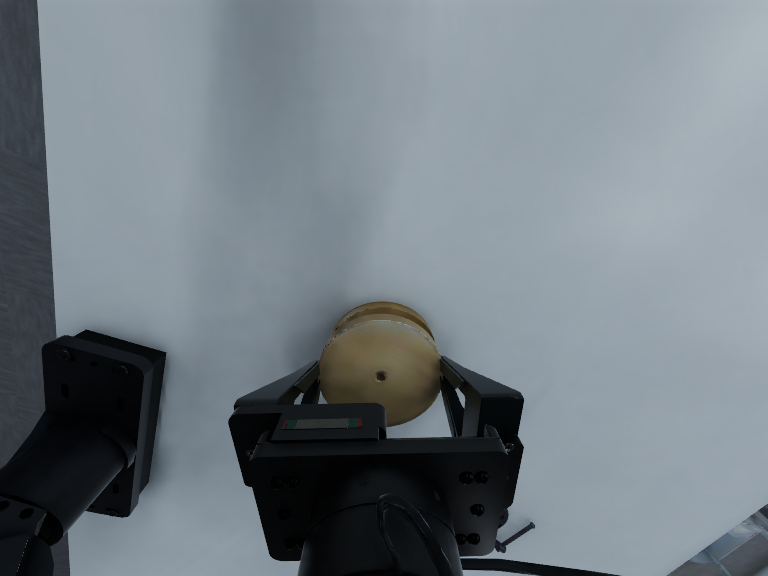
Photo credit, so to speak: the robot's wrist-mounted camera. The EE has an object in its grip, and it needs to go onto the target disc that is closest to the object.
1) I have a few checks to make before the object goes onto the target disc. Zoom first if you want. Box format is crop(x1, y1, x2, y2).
crop(280, 260, 460, 440)
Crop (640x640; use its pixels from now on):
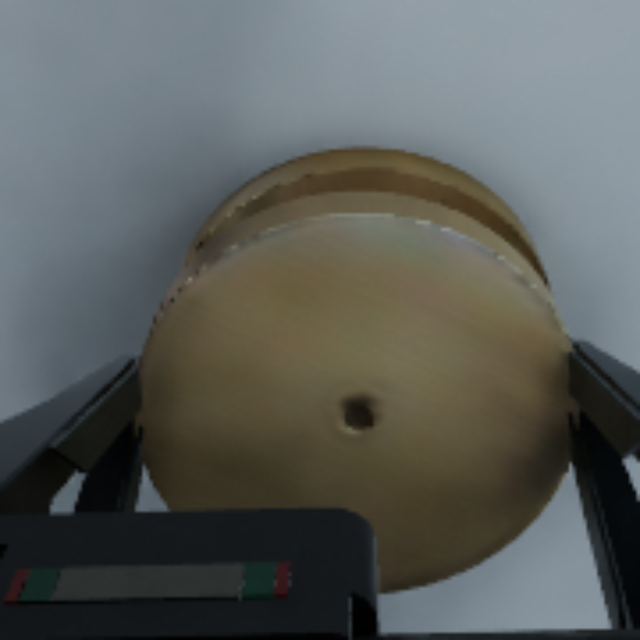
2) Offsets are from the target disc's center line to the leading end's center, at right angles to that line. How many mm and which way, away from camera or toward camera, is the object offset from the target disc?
5 mm toward the camera.
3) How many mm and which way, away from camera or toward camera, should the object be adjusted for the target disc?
5 mm away from the camera.
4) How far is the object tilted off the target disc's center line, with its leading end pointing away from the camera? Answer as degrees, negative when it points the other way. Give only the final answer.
4.1
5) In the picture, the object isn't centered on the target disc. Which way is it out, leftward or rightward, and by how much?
Leftward, 1 mm
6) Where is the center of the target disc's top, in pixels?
[363, 342]
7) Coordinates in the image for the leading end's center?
[358, 386]
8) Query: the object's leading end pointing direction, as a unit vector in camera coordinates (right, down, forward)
[-0.02, -0.32, 0.95]
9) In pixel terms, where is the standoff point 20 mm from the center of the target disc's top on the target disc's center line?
[364, 399]
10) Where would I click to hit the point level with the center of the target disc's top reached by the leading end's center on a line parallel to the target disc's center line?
[357, 326]
